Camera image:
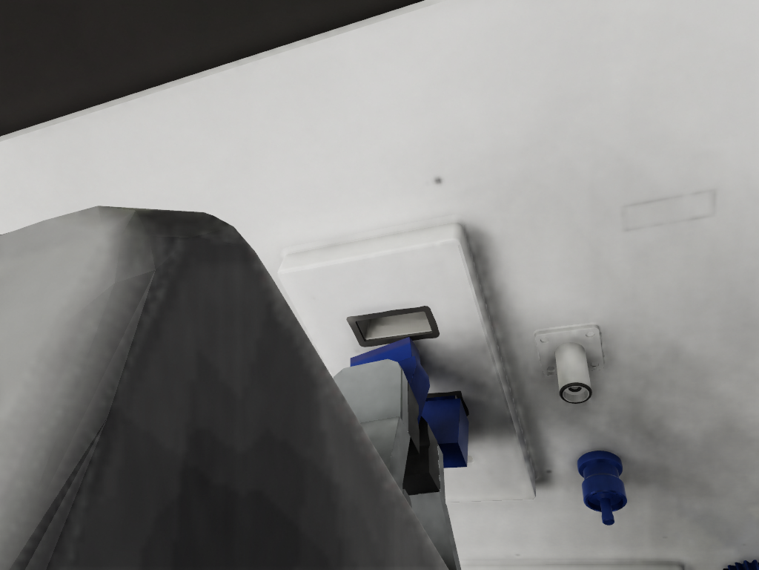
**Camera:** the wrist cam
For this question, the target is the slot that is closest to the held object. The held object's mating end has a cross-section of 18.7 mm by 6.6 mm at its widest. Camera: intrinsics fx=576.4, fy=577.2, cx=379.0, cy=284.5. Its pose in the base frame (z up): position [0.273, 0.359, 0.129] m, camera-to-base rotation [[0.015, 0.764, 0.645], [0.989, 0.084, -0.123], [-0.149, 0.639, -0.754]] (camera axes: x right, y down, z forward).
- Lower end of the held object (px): [384, 354]
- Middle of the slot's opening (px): [393, 327]
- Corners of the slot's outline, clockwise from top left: [354, 321], [424, 310], [433, 333], [364, 342]
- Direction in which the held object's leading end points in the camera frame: [-0.04, -0.65, 0.76]
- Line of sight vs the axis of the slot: 45°
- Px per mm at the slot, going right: 3.6
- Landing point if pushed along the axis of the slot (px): [385, 346]
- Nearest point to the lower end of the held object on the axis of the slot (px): [392, 334]

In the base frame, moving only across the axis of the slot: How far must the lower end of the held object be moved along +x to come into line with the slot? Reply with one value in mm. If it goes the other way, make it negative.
-8.2

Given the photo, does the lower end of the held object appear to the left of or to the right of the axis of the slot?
Left

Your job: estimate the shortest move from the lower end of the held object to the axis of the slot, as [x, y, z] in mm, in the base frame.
[-8.2, 2.3, 0.0]

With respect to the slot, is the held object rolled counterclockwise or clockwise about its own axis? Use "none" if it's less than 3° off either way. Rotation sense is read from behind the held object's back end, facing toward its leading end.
Counterclockwise

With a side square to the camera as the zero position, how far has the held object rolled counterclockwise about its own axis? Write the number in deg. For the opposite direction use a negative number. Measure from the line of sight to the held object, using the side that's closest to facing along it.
23

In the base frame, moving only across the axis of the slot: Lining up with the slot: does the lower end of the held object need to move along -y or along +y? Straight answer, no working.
+y

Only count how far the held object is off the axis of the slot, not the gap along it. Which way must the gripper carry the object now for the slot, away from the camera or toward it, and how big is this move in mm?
Toward the camera, 8.5 mm.

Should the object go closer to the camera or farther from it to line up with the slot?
Closer

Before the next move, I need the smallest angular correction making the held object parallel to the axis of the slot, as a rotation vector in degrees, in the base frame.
[11, 0, 0]
